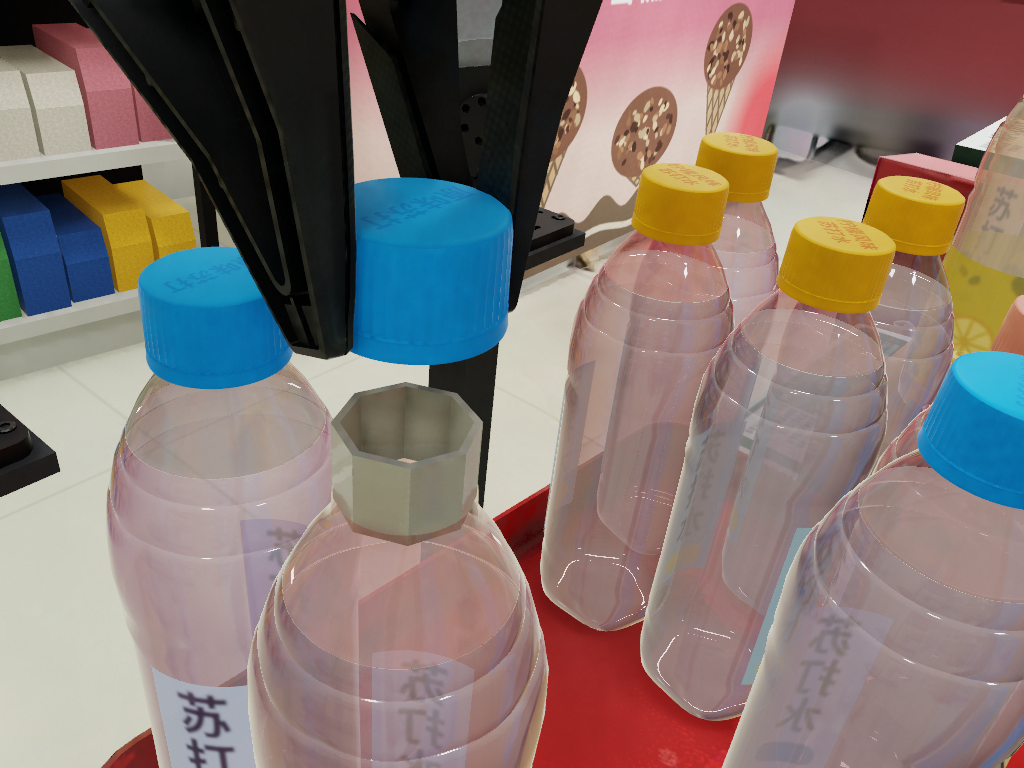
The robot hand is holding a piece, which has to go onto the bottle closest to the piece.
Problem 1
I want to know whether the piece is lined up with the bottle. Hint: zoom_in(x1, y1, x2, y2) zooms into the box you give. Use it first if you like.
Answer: zoom_in(260, 90, 670, 500)
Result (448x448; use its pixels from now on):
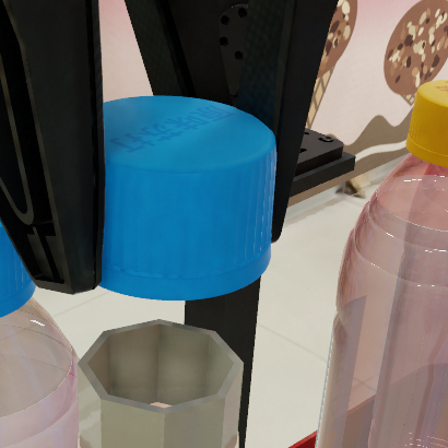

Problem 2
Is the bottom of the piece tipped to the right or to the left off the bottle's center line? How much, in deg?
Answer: 0 deg

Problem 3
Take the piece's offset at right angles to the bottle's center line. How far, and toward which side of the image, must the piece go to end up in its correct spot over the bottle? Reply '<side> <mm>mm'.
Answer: left 0.6mm

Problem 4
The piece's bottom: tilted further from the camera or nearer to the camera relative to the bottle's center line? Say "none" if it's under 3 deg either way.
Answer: none

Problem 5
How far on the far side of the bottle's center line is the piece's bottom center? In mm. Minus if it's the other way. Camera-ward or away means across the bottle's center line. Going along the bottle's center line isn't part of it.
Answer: +7.7

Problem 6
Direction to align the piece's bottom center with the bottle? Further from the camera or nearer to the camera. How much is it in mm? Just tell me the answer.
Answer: 7.7 mm nearer

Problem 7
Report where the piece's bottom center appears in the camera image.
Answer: (169, 248)

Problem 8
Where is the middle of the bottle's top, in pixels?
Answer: (161, 362)

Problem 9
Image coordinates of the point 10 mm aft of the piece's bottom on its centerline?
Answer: (171, 188)

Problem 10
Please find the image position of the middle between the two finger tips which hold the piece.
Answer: (168, 248)

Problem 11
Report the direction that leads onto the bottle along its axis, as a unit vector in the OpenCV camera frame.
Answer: [-0.09, 0.84, 0.53]

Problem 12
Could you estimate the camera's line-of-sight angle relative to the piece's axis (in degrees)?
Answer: 62

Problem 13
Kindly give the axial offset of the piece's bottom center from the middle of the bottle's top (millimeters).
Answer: 16.0

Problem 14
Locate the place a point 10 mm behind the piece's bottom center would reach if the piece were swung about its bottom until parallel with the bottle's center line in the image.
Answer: (171, 188)

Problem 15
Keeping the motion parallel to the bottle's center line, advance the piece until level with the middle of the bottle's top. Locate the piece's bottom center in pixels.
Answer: (166, 335)
